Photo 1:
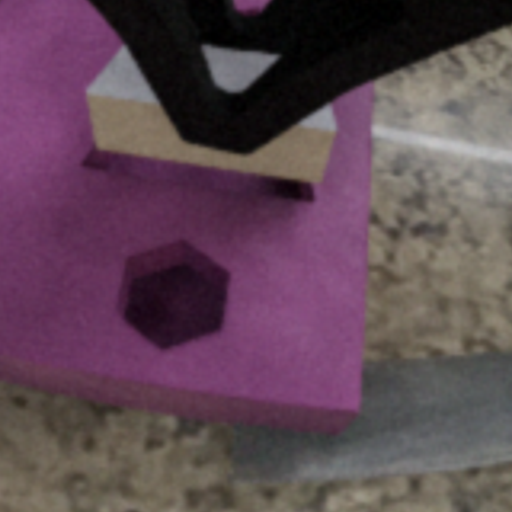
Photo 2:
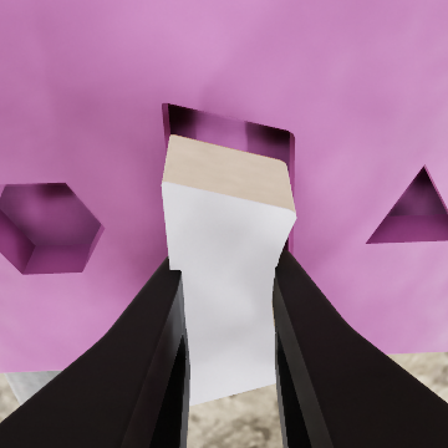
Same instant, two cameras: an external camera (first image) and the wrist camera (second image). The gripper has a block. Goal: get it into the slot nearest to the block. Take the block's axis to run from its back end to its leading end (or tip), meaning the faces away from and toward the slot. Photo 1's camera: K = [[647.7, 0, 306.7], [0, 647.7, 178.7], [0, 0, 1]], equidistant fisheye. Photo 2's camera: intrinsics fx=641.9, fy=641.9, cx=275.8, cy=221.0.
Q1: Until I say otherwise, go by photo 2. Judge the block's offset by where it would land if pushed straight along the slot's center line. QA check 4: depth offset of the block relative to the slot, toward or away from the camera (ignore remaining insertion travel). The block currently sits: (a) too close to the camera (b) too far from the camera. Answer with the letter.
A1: b
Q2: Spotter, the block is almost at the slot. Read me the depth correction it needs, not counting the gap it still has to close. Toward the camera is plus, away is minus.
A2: +2 mm
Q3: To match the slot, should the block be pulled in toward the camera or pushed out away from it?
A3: Pulled in
